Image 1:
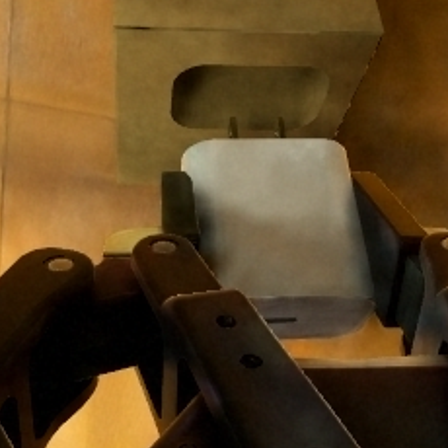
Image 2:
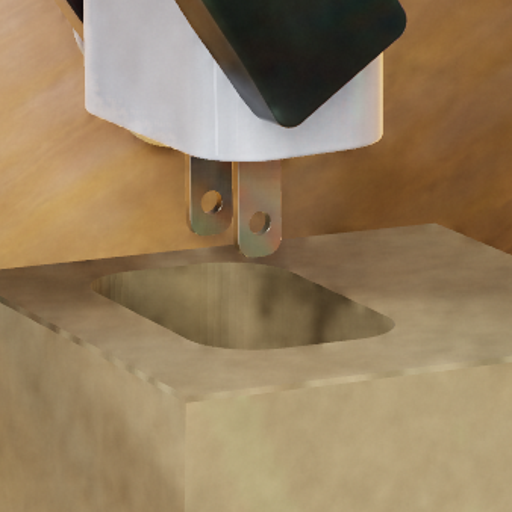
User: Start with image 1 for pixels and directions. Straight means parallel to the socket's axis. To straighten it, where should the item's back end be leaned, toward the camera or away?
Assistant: It should be leaned away from the camera.
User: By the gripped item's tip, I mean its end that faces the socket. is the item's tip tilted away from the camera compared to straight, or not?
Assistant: yes
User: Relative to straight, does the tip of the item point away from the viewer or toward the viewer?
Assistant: away
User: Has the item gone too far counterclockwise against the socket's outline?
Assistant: Yes
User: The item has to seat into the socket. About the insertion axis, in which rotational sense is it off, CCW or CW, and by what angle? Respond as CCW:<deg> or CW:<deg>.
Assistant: CCW:2
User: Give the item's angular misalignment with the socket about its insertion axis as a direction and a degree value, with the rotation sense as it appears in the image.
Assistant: anticlockwise 2 deg
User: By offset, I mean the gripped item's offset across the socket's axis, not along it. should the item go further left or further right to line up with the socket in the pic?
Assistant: further left
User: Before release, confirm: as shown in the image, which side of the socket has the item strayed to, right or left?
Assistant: Right
